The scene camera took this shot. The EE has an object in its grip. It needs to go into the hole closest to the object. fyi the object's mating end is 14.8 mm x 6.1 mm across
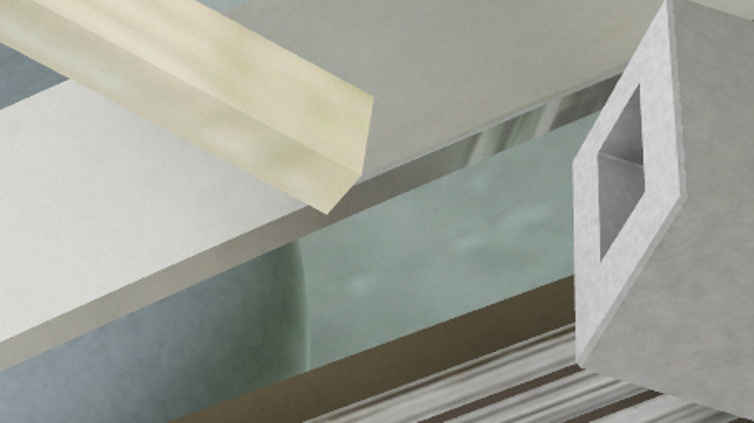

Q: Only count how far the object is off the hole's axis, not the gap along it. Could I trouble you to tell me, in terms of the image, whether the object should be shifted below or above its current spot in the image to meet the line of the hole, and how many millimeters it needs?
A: Above, 6.4 mm
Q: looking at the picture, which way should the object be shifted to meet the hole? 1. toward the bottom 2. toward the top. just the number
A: 2
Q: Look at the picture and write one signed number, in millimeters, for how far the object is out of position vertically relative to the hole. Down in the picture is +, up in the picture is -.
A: +6.4 mm
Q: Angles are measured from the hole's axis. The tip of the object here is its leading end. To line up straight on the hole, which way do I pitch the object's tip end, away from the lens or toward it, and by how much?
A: Toward the lens, 4.9°
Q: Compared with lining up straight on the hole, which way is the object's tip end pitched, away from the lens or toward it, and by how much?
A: Away from the lens, 4.9°
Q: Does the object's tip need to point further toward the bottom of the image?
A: No
